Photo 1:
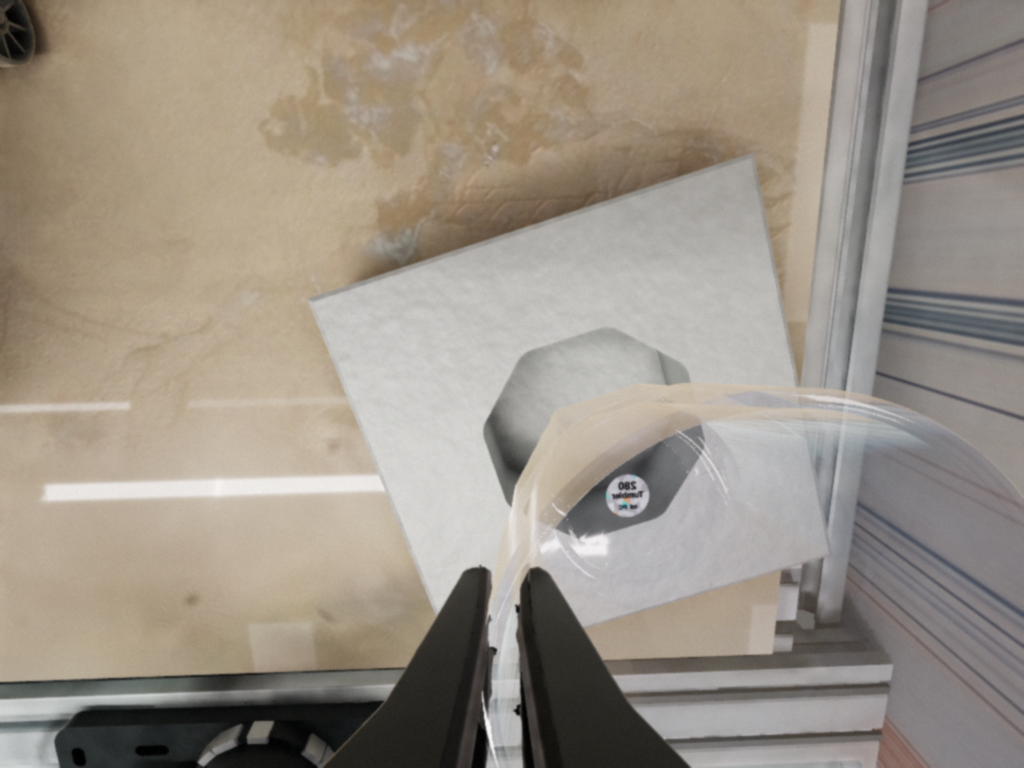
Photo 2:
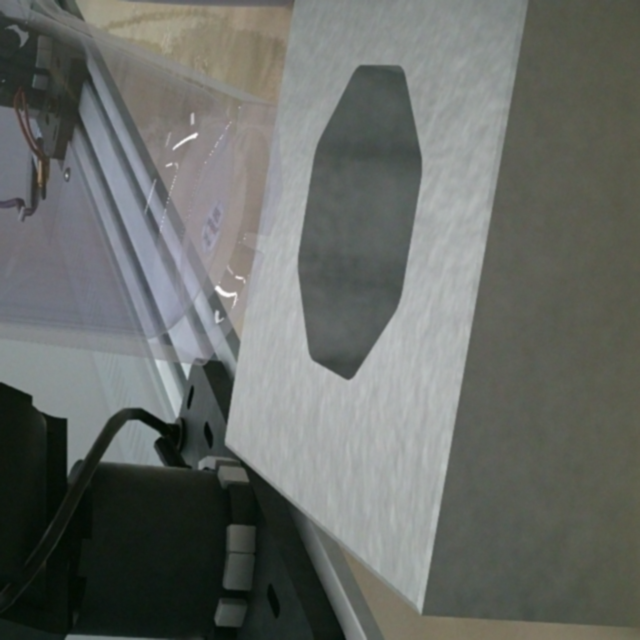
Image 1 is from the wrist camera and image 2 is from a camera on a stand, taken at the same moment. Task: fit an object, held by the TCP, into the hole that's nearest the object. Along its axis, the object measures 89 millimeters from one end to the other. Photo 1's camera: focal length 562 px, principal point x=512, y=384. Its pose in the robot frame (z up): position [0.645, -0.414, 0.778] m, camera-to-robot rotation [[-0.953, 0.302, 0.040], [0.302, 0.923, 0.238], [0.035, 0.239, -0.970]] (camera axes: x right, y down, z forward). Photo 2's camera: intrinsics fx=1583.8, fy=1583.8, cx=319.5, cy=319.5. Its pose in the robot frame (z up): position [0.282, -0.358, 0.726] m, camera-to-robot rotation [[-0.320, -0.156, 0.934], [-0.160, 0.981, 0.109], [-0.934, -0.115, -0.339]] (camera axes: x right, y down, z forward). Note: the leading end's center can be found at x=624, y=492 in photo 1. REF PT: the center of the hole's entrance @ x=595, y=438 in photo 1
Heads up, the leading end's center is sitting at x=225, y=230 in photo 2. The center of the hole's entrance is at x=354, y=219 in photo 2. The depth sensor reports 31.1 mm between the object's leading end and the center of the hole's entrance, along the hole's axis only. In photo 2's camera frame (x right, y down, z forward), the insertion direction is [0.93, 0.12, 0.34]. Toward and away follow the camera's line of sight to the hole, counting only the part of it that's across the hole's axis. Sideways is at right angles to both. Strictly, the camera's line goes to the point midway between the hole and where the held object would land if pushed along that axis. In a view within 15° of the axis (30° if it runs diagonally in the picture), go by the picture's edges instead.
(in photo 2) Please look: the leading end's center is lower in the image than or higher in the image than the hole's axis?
Lower
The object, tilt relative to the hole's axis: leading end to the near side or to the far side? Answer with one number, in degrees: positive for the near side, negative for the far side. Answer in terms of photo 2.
-3.0
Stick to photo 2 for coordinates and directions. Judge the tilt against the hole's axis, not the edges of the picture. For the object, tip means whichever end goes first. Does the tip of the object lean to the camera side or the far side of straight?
It leans to the far side, by 3.0°.
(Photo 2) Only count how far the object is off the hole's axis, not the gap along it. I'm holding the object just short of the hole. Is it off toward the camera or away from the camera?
It's off toward the camera.
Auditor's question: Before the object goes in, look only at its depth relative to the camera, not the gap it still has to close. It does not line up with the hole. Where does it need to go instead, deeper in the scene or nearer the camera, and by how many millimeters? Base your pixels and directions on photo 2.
Deeper in the scene, 1.1 mm
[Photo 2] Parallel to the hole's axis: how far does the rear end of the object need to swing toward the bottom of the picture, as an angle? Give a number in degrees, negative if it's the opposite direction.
+6.9
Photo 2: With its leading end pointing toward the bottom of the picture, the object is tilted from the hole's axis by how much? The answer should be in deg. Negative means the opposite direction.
+6.9
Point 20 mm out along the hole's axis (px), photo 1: x=606, y=459
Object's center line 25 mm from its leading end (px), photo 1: x=649, y=522
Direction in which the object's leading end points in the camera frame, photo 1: [-0.04, -0.11, 0.99]
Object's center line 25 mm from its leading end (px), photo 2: x=121, y=202
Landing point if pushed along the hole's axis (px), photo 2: x=351, y=248
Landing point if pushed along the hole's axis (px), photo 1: x=604, y=454
